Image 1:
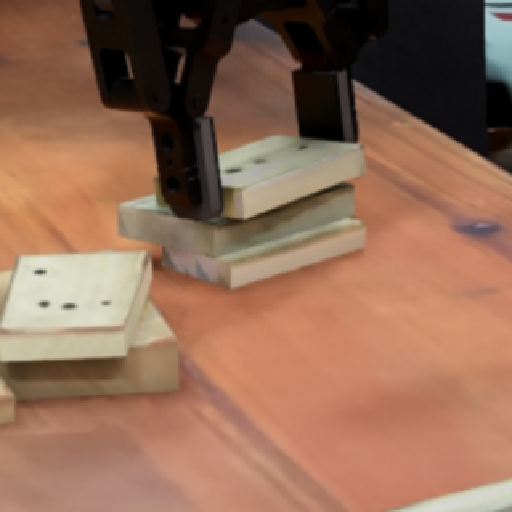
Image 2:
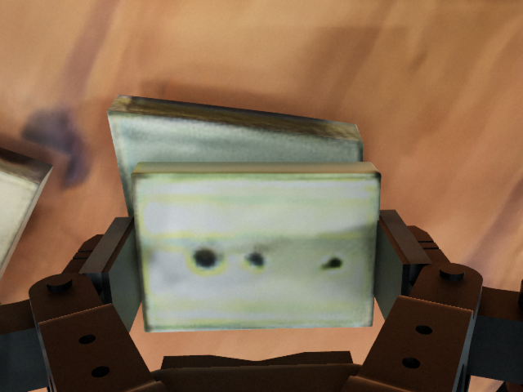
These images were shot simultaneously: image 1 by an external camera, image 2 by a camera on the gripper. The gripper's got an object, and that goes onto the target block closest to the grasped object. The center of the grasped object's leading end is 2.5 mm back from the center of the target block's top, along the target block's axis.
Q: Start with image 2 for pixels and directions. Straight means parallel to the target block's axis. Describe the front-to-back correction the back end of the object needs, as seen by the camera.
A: Leaning away from the camera
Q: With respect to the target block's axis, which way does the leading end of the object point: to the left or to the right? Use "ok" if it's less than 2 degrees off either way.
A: ok
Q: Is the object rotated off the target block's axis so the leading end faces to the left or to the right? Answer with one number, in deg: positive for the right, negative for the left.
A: 1
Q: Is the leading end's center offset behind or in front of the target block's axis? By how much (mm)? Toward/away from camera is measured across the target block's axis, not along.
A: 10.1 mm behind
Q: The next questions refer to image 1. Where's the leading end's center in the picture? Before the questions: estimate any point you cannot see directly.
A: [261, 189]
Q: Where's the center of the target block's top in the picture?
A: [235, 193]
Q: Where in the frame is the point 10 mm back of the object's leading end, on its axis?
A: [258, 163]
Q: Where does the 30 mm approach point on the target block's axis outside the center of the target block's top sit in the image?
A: [232, 116]
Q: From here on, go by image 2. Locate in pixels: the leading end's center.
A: [255, 238]
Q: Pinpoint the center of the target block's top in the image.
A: [242, 203]
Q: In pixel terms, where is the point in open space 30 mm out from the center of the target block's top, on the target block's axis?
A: [242, 258]
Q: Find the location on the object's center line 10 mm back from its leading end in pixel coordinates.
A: [255, 254]
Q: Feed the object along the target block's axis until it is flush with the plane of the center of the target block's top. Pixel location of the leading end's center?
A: [255, 234]
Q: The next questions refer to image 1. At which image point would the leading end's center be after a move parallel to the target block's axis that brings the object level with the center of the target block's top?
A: [261, 196]
